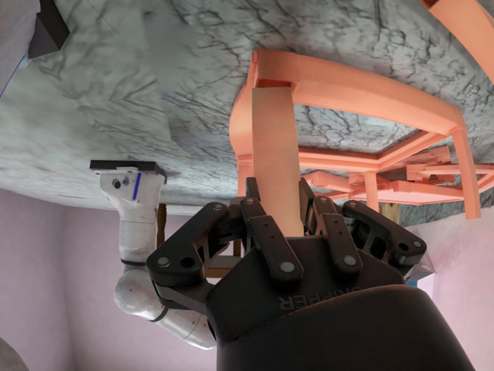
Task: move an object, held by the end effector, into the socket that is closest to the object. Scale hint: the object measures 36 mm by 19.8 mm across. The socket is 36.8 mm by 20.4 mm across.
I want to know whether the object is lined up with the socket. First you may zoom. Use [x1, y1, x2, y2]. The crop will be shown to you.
[140, 10, 370, 240]
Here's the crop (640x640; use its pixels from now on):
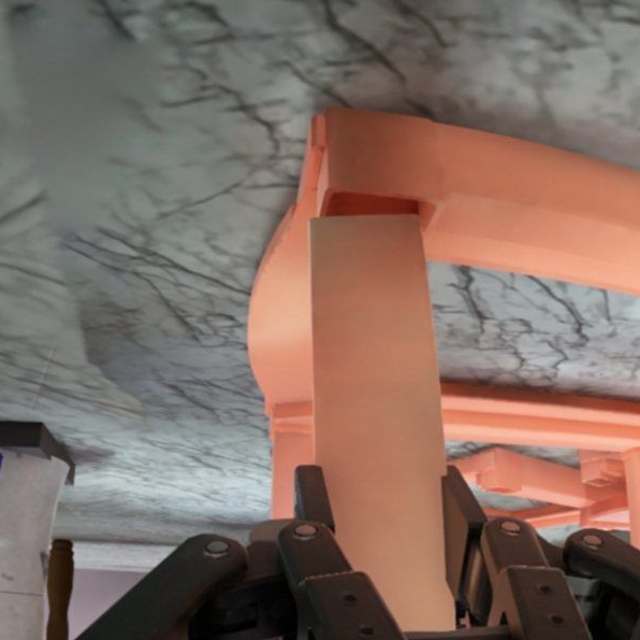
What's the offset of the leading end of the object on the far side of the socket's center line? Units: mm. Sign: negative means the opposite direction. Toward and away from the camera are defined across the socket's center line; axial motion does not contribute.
-1.5
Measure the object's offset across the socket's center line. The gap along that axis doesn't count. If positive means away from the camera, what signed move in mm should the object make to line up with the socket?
+1.5 mm
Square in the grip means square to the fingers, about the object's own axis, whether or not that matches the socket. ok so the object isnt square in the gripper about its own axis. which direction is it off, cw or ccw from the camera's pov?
ccw
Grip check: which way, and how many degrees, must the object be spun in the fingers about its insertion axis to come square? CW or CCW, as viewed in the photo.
CW 8°
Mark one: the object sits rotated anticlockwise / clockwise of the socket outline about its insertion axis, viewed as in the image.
anticlockwise
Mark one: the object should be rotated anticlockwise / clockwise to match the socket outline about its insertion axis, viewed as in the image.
clockwise
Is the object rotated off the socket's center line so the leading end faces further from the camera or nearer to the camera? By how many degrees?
1° further
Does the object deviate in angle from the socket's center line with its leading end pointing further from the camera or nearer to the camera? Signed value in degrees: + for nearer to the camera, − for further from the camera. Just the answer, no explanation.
-1
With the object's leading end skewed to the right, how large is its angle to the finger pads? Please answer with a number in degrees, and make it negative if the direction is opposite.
0
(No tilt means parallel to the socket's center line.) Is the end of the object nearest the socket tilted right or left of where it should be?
left
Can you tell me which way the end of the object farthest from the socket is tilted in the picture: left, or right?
Right
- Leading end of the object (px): (364, 233)
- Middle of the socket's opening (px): (379, 214)
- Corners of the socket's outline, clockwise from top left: (330, 190), (440, 203), (423, 236), (322, 225)
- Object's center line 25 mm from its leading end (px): (369, 296)
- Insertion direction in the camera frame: [0.02, -0.98, 0.21]
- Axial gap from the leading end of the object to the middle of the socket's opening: 9.3 mm
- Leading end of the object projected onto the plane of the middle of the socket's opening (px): (363, 211)
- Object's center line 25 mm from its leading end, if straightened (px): (366, 297)
